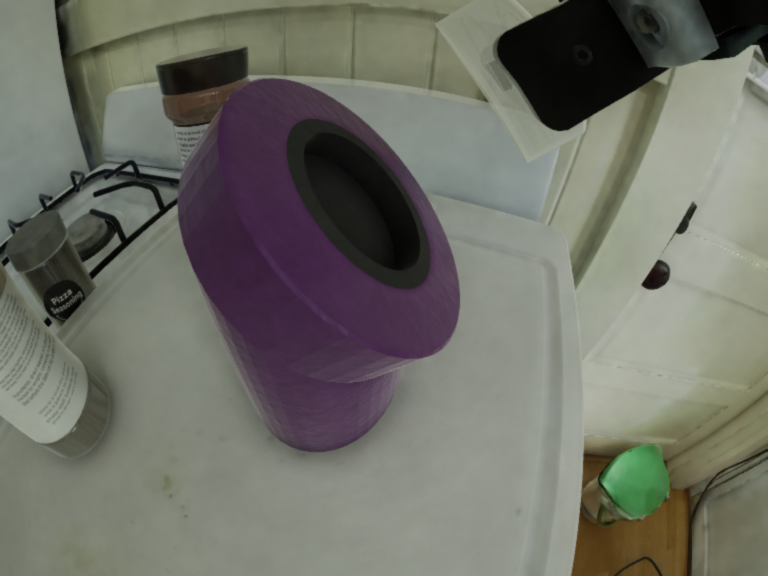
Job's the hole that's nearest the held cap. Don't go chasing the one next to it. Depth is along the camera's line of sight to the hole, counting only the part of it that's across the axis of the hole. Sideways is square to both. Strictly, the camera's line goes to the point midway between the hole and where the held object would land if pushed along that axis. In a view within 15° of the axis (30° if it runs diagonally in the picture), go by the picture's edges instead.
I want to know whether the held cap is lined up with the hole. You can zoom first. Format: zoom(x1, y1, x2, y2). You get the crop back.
zoom(180, 0, 610, 430)
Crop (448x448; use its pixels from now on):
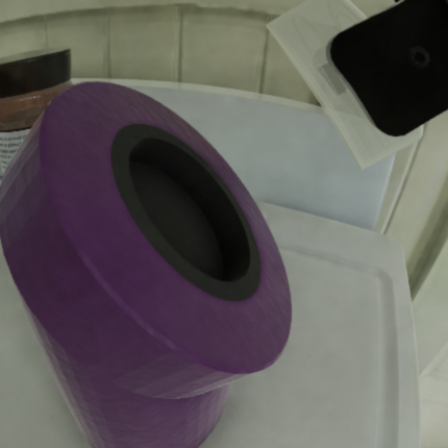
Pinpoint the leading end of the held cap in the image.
(316, 96)
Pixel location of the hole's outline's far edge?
(219, 185)
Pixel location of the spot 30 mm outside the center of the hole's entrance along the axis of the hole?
(285, 141)
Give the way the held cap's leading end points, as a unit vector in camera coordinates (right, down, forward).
[-0.78, 0.39, 0.49]
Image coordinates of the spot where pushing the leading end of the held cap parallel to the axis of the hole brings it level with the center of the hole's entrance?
(191, 186)
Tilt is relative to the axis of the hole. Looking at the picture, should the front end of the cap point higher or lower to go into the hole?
lower
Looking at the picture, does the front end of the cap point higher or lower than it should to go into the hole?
higher
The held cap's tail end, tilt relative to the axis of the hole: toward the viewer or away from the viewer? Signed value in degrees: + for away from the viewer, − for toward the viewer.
+1
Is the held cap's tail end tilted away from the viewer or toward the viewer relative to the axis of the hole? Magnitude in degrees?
away, 1°
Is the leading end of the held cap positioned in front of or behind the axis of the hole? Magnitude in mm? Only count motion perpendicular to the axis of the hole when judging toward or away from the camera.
behind, 4.8 mm
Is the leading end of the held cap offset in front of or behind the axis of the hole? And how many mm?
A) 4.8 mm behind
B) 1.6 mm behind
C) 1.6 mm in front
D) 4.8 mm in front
A
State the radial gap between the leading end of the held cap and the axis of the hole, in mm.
7.1 mm
